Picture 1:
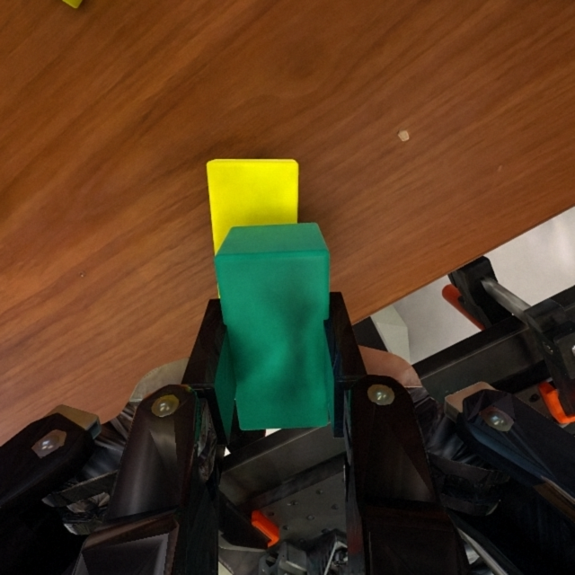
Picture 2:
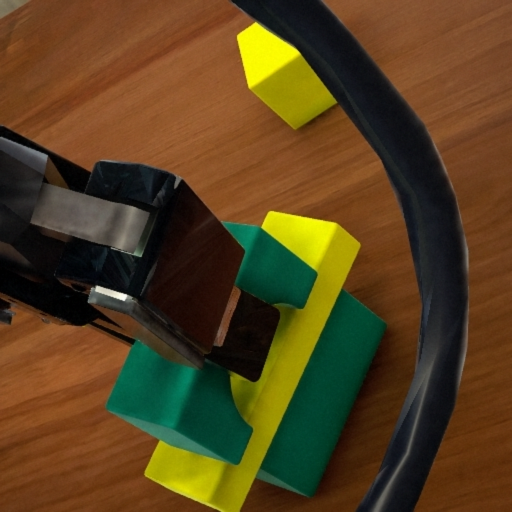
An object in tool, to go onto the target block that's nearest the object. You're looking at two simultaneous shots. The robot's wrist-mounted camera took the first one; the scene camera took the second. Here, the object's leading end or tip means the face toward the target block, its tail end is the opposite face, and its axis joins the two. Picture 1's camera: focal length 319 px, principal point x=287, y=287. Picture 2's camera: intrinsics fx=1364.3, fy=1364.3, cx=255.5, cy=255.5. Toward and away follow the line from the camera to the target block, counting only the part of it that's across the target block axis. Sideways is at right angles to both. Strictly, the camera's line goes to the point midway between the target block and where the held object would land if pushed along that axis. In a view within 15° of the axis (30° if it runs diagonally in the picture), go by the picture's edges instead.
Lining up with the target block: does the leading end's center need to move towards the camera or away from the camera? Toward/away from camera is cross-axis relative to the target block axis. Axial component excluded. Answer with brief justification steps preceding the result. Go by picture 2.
Picture 2: leading end at x=245, y=360, target block at x=239, y=348
Picture 1: leading end at x=279, y=304, target block at x=256, y=290
Let g be the gap along the axis, d the offset away from picture 2's camera, and s the offset downward in picture 2
s ≈ 1.9 mm
In picture 2 it looks -3.4 mm out along the axis: 0.72 g + 0.7 d = -3.4
In picture 1 it looks 8.8 mm across the axis (right is positive): -1.0 d - 0.05 s = 8.8
Solving: g = 3.9 mm, d = -8.9 mm
Answer: Away
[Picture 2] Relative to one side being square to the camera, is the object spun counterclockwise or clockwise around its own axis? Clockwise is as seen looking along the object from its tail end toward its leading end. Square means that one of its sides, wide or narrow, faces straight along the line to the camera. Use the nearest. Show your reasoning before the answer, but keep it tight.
Across its leading end, its midline runs from x=204, y=456 to x=284, y=267
Square to the camera, that would run from x=187, y=447 to x=302, y=273
So it's rolled about 15° counterclockwise
Answer: Counterclockwise
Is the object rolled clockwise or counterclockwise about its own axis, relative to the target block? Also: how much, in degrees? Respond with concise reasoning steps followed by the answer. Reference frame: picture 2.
Across its leading end, its midline runs from x=204, y=456 to x=284, y=267
Matched to the target block, that would run from x=200, y=455 to x=288, y=268
So it's rolled about 3° counterclockwise
Answer: 3 degrees counterclockwise
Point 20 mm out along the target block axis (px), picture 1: x=252, y=318
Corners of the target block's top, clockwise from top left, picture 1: x=204, y=160, x=299, y=161, x=294, y=384, x=225, y=384
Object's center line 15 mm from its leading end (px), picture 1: x=279, y=326
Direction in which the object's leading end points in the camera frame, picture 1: [-0.02, -0.42, 0.91]
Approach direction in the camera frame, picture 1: [-0.02, -0.43, 0.90]
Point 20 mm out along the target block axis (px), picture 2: x=197, y=320
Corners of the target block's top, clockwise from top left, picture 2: x=267, y=208, x=338, y=221, x=207, y=503, x=140, y=474
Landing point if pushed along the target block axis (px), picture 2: x=253, y=365
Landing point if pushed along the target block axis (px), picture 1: x=279, y=299
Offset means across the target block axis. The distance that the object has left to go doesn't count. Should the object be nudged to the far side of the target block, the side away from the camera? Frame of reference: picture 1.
No
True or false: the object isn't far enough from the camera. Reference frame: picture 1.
False
